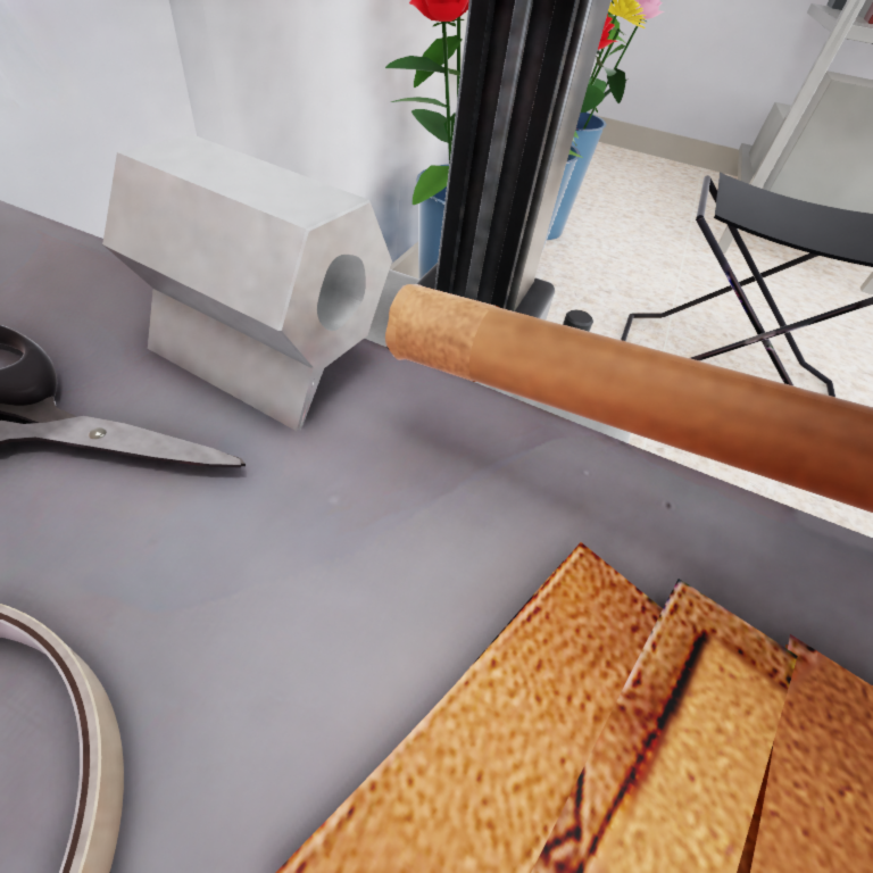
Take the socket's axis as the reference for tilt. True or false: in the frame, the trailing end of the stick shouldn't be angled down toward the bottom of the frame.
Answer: False

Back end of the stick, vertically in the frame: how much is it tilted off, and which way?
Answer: 6.2°, up

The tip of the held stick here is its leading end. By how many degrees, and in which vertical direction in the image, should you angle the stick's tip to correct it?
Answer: 6.2° up

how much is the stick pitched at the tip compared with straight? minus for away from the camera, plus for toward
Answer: -4.1°

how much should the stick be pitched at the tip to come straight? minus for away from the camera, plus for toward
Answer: +4.1°
